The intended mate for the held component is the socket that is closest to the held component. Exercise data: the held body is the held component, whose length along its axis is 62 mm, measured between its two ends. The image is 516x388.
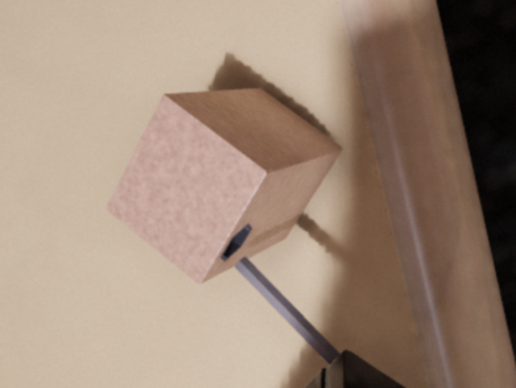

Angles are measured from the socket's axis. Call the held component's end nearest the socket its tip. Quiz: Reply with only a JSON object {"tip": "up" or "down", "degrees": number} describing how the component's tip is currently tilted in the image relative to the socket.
{"tip": "up", "degrees": 8}
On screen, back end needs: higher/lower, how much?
Higher, 8°
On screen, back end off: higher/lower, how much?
Lower, 8°
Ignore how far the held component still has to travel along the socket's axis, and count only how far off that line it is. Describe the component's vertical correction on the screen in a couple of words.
Move it up
